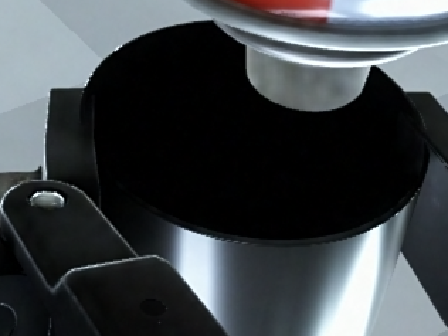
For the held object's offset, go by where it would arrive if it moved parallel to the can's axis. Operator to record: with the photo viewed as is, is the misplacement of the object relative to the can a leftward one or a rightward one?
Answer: Leftward
